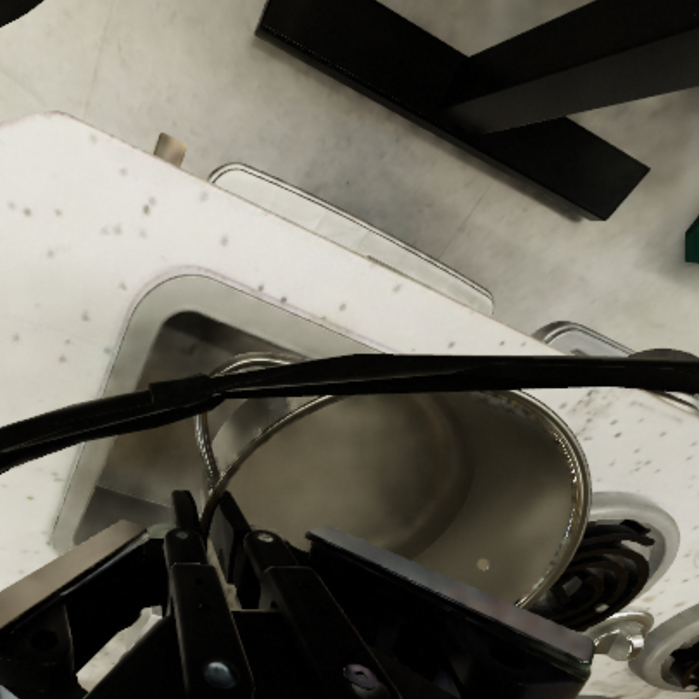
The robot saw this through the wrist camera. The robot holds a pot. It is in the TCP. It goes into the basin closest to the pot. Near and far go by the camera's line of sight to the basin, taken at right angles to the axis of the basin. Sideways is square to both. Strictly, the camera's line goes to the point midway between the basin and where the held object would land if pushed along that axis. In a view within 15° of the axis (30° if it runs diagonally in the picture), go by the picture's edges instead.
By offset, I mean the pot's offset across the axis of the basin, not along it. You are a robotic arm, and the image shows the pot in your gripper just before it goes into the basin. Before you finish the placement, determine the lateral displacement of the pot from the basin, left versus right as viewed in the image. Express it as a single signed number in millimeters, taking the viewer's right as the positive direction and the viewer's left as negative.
+21.7 mm
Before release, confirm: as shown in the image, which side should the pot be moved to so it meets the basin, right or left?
Left
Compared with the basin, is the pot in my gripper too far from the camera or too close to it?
It's too close to the camera.
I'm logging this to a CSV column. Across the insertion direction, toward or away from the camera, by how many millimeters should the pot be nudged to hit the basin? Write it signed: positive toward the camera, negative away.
-28.4
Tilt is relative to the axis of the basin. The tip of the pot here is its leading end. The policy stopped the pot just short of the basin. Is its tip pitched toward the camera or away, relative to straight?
Its tip is pitched away from the camera.
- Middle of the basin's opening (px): [288, 507]
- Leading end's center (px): [319, 476]
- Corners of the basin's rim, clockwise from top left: [171, 301], [546, 454], [356, 627], [68, 551]
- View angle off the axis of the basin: 43°
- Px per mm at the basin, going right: 1.8
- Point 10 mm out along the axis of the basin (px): [294, 517]
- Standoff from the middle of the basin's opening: 21.8 mm
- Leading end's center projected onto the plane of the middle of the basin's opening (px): [302, 455]
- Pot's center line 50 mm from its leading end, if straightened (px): [372, 545]
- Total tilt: 9°
